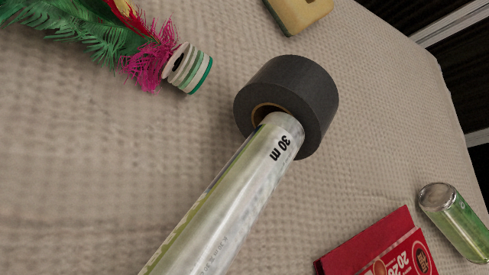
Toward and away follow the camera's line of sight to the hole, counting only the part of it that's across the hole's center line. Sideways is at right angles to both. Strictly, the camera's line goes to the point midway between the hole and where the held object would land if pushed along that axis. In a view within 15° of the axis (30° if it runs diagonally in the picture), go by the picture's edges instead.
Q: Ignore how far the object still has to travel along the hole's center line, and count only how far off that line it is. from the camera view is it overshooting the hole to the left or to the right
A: to the right
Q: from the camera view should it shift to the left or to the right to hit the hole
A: to the left
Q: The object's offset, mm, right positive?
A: 8.8 mm
